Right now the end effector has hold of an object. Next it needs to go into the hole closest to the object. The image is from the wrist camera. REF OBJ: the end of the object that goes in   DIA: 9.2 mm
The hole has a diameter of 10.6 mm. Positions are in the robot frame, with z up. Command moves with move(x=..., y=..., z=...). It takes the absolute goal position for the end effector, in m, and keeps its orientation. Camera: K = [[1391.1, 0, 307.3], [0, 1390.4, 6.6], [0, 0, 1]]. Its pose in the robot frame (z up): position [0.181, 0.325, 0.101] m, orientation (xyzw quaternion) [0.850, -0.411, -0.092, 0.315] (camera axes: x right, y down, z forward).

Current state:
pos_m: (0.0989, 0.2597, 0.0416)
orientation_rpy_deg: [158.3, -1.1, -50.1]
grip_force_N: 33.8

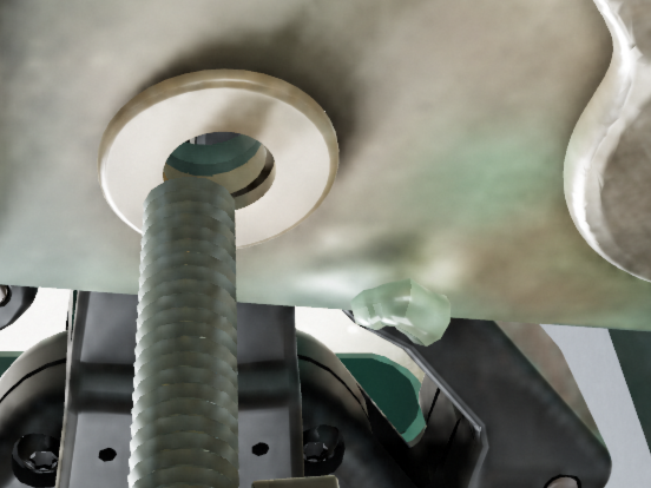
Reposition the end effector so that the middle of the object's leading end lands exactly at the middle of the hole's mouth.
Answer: move(x=0.1028, y=0.2589, z=0.0401)

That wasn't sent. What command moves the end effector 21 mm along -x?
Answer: move(x=0.0779, y=0.2597, z=0.0416)

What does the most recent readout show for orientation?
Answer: [158.3, -1.1, -50.1]
